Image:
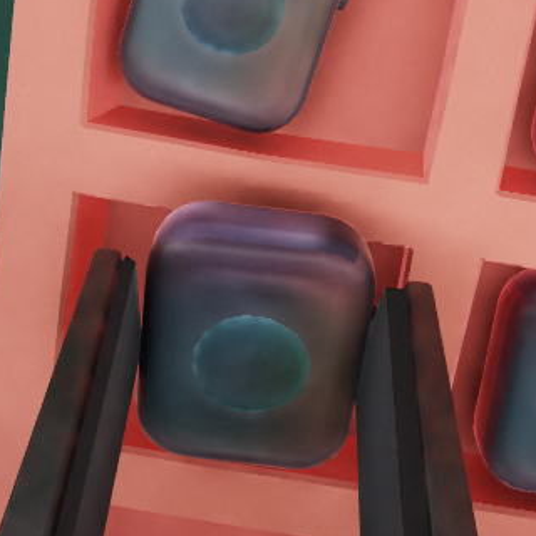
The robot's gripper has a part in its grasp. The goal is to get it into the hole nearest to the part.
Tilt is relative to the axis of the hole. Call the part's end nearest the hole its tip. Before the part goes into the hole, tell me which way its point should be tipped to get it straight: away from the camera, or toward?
Away
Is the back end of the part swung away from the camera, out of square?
Yes
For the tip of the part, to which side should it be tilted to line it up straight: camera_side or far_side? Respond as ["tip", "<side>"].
["tip", "far_side"]
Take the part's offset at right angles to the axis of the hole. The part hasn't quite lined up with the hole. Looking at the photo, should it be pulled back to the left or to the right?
It should be pulled back to the left.
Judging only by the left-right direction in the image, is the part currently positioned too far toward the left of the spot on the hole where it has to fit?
No
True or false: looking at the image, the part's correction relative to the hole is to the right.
False
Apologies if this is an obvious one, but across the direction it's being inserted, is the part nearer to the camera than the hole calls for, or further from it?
nearer
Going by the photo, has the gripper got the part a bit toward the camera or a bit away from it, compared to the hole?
A bit toward the camera, 13 mm.
